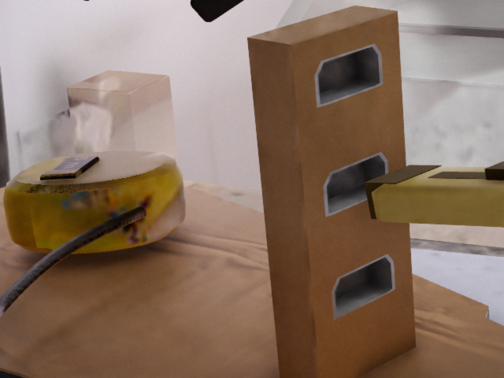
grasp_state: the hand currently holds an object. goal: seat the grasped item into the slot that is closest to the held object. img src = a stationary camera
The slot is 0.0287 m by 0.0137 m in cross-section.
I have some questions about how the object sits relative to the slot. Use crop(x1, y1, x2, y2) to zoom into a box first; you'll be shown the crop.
crop(224, 50, 504, 330)
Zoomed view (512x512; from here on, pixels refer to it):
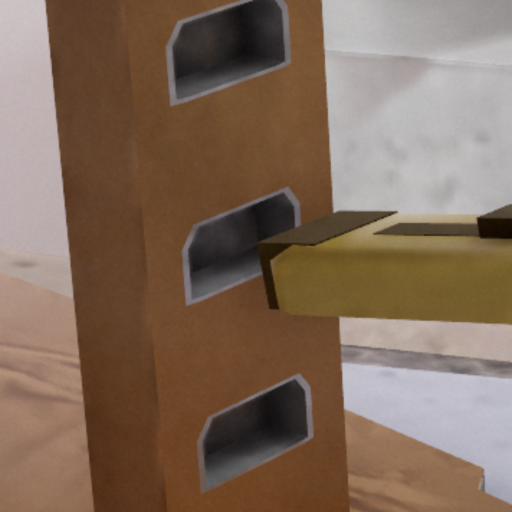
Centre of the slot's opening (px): (243, 243)
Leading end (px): (304, 259)
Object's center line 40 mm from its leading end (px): (473, 264)
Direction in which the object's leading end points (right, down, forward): [-0.63, -0.02, 0.78]
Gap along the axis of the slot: 15.1 mm
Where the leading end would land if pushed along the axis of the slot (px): (245, 243)
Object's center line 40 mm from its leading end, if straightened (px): (478, 305)

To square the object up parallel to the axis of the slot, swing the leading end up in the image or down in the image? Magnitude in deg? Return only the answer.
Up, 9°

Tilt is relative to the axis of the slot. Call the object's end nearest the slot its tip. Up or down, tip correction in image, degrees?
Up 9°

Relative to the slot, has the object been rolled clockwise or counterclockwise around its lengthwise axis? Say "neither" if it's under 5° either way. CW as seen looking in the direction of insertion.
neither

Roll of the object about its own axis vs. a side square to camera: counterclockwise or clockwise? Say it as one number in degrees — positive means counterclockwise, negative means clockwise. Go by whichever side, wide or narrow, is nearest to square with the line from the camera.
17

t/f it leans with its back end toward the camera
true

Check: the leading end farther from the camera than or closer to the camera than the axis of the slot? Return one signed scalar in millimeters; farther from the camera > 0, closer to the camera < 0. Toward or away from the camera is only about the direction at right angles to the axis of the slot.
0.5
